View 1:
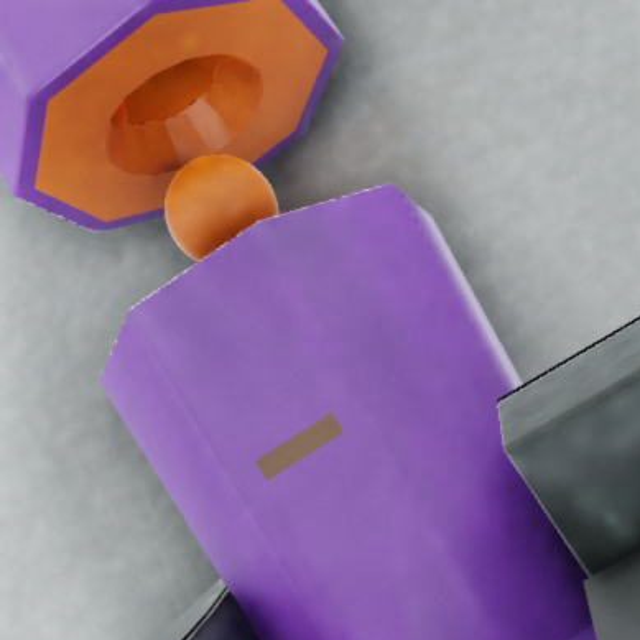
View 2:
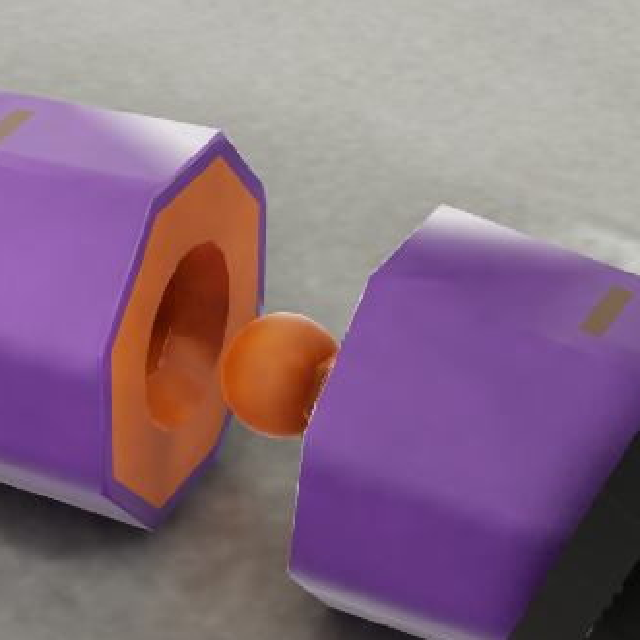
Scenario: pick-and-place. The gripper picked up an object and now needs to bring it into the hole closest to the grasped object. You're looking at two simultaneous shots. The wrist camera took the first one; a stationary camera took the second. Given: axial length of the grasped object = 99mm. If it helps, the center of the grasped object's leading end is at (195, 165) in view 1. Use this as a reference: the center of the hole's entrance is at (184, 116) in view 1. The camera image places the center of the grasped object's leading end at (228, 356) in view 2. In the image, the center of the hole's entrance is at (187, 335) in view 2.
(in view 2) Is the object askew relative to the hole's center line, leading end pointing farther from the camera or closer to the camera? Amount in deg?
0 degrees
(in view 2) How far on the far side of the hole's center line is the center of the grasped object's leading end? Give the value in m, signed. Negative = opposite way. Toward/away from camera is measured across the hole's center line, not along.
-0.0015
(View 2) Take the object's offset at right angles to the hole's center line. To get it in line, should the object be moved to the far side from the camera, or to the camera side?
To the far side from the camera, 1.5 mm.
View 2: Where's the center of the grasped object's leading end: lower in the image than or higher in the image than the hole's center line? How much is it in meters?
lower, 0.0009 m
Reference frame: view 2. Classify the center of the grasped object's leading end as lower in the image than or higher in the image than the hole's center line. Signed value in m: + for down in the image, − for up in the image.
0.0009
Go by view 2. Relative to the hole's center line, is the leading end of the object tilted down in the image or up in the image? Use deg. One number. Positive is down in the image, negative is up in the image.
-4
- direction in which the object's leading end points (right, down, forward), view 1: [-0.50, -0.86, 0.05]
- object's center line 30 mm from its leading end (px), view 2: (539, 466)
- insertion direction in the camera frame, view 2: [-0.91, -0.29, 0.31]
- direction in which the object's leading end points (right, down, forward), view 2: [-0.88, -0.36, 0.30]
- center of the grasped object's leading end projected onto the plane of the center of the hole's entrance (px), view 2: (179, 343)
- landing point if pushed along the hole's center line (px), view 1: (170, 126)
